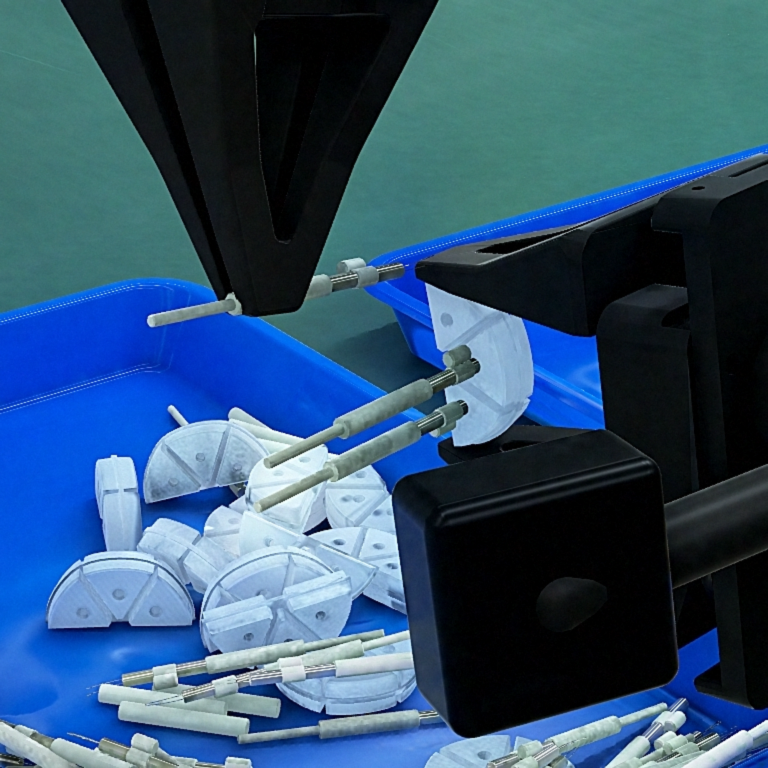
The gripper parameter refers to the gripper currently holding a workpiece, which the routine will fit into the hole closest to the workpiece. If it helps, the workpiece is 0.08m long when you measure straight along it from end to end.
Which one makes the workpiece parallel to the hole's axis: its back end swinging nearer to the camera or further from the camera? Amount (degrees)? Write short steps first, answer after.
If it were straight, the workpiece would be seen about 46° from end-on
It's seen about 44° from end-on
Its back end leans 46 - 44 = 2° nearer to the camera, so its leading end points further from the camera
So: further, 2 degrees
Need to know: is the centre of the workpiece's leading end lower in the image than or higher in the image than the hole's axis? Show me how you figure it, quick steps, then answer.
Leading end at [432, 259], hole at [447, 320]
Gap along the axis ≈ 0.1 mm
Pushed straight in, it lands at [433, 259]
Its miss has a component of 61.3 px toward the top of the picture
Scale that way ≈ 4.59 px/mm
Offset = 61.3 / 4.59 = 13.4 mm
So: higher
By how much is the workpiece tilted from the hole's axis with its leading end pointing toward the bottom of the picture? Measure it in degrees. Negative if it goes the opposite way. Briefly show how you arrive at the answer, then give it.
Leading end at [432, 259]
50 mm back along its center line: [265, 294]
If it were straight, that would be at [268, 327]
The difference has a component of 31.4 px toward the top of the picture
At about 4.95 px/mm, that's 31.4 / 4.95 = 6.3 mm
Its back end leans asin(6.3 / 50) = 7° that way, so its leading end points toward the bottom of the picture
So: 7
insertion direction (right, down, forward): [0.68, -0.31, 0.67]
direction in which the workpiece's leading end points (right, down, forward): [0.69, -0.18, 0.70]
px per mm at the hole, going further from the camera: 3.2
